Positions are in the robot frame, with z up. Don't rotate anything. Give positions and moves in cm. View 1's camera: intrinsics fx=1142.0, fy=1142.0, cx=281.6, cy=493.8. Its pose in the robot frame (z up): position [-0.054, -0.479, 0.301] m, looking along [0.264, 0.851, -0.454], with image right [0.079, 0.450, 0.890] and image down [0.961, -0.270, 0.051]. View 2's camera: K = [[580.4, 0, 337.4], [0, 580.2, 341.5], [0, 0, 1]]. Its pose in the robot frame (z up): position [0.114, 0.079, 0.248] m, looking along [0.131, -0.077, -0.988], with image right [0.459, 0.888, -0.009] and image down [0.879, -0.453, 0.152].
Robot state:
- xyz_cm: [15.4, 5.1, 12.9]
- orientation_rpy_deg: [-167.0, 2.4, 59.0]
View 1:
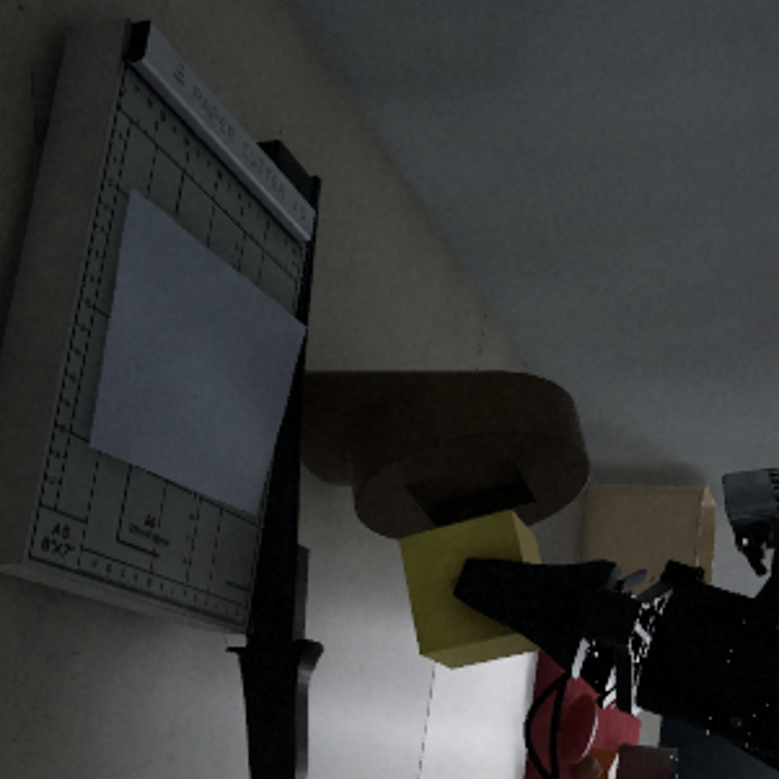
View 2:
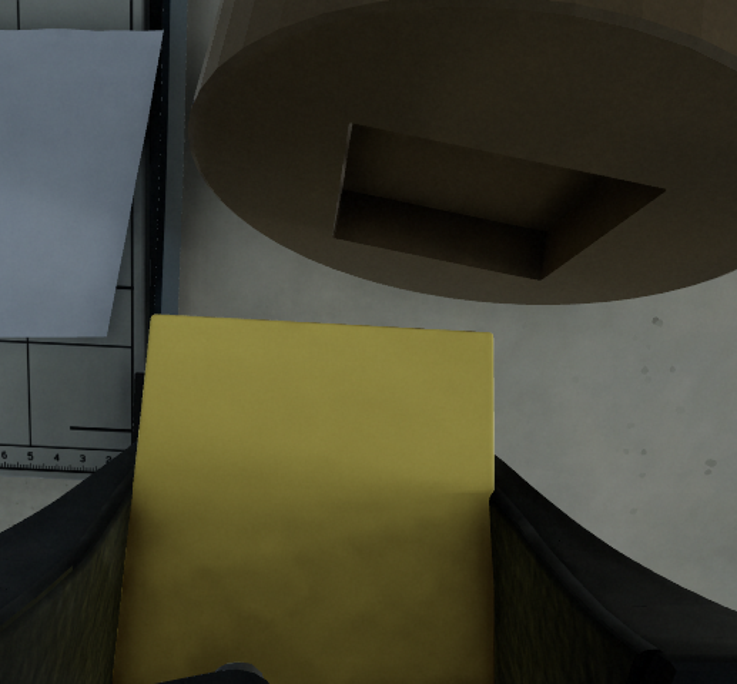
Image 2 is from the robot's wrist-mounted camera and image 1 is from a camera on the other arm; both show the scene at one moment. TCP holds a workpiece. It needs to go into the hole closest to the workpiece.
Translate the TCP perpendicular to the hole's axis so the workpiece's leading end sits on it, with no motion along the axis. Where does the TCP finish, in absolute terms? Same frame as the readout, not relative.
[17.1, 7.3, 13.0]
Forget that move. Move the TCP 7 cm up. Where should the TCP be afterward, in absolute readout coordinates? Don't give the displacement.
[15.4, 5.1, 19.9]
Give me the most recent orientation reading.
[-167.0, 2.4, 59.0]
